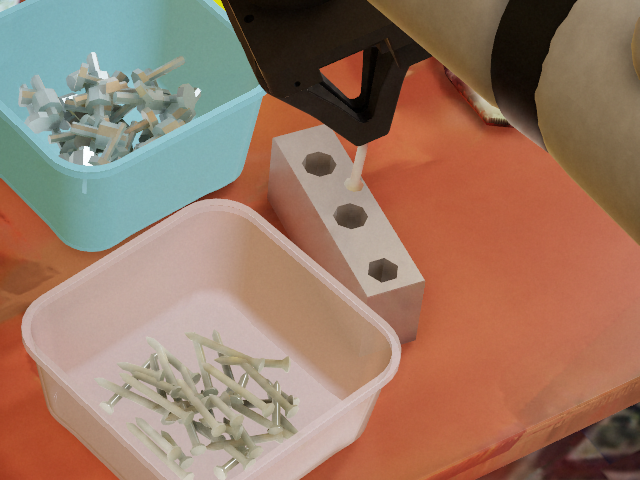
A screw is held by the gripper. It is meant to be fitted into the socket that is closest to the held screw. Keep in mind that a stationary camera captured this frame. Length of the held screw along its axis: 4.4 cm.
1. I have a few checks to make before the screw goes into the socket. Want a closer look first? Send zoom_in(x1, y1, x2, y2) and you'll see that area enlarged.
zoom_in(260, 110, 410, 260)
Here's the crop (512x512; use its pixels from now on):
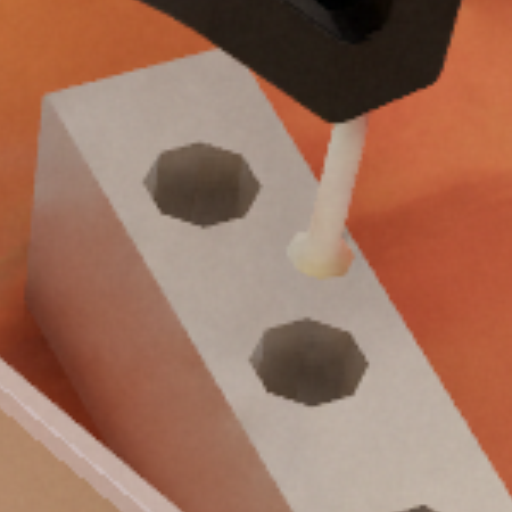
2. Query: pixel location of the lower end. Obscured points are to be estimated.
(318, 262)
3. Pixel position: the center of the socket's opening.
(309, 362)
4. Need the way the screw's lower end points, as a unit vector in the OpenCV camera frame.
[-0.17, 0.73, 0.66]
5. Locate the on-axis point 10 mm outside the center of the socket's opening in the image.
(316, 305)
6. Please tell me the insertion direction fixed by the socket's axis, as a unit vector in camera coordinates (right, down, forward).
[-0.08, 0.67, 0.74]
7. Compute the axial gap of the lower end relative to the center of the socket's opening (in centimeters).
1.46
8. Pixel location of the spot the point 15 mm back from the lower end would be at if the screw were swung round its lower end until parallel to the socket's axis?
(329, 174)
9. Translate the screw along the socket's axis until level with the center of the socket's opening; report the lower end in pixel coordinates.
(307, 346)
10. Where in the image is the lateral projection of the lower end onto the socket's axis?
(320, 278)
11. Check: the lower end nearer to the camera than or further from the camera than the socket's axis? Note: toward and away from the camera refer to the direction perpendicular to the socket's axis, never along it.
further
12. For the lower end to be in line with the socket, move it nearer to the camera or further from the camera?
nearer
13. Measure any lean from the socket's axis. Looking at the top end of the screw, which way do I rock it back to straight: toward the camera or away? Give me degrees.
Toward the camera, 6°
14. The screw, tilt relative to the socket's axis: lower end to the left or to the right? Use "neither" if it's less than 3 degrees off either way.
left
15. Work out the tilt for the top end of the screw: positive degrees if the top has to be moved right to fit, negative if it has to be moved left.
-5°
